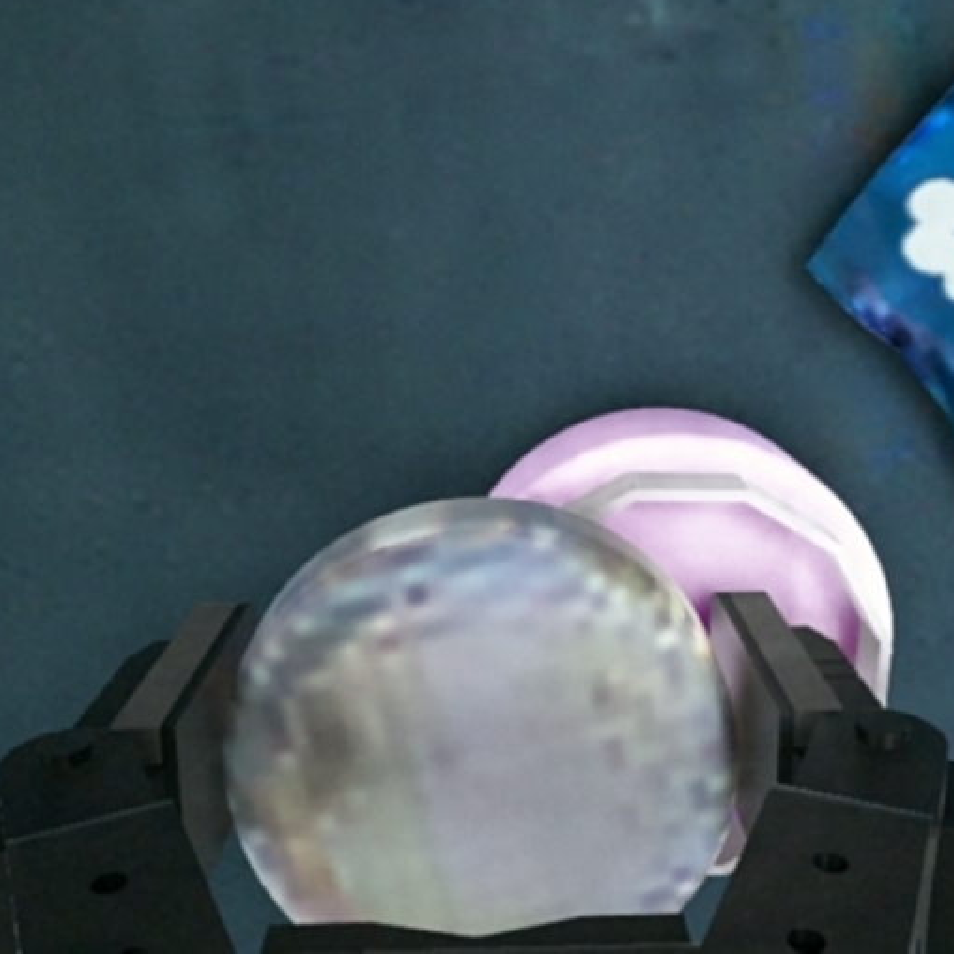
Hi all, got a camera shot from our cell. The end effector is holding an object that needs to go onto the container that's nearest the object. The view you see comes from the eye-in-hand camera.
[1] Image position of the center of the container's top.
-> [680, 691]
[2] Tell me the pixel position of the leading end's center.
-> [483, 730]
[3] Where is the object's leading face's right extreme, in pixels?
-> [726, 690]
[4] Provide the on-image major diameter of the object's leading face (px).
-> 487
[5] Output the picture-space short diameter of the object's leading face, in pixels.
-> 446
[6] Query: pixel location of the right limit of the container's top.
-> [892, 656]
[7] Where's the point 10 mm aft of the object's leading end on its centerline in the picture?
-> [482, 774]
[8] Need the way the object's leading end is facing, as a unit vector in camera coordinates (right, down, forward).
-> [-0.03, -0.23, 0.97]
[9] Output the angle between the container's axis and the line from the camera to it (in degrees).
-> 28
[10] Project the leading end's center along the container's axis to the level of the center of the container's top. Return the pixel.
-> [483, 715]
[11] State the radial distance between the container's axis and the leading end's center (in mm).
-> 25.1
